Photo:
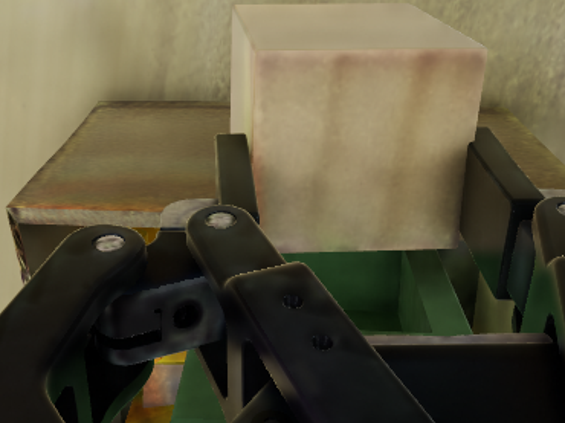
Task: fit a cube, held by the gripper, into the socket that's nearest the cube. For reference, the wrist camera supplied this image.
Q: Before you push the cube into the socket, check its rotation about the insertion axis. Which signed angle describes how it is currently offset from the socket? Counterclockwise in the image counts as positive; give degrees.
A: +9.4°

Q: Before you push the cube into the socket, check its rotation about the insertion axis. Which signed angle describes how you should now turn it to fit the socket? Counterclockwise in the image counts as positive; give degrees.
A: -9.4°

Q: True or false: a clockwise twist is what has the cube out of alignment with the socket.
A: False

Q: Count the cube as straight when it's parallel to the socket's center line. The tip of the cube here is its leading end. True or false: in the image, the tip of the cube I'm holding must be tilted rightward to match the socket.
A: True

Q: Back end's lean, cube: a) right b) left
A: a

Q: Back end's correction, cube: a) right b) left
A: b

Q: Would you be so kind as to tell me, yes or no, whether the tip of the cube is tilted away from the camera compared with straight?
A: Yes

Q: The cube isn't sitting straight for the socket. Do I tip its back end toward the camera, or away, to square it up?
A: Away

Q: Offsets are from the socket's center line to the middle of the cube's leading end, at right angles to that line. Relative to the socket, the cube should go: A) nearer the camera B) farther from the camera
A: B

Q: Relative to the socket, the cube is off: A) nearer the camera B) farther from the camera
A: A
